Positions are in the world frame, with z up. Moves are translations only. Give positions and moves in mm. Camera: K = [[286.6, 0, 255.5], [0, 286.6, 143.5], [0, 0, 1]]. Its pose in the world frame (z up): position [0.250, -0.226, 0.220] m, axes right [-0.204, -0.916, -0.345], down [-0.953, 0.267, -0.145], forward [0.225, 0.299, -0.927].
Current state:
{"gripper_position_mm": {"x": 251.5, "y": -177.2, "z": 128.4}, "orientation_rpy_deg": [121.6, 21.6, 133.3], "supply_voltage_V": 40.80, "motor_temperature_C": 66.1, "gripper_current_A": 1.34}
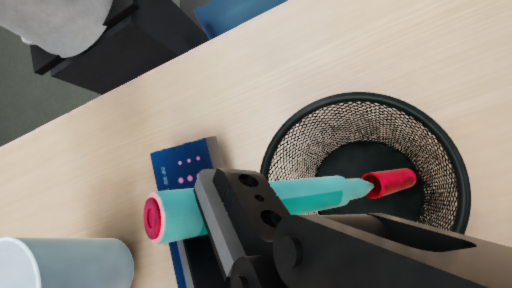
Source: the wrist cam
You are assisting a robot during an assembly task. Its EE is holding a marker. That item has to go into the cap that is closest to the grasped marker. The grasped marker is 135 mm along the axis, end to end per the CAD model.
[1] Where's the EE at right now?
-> {"x": 251.5, "y": -177.2, "z": 128.4}
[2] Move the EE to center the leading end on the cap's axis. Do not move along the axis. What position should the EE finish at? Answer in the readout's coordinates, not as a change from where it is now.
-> {"x": 251.7, "y": -173.3, "z": 125.5}
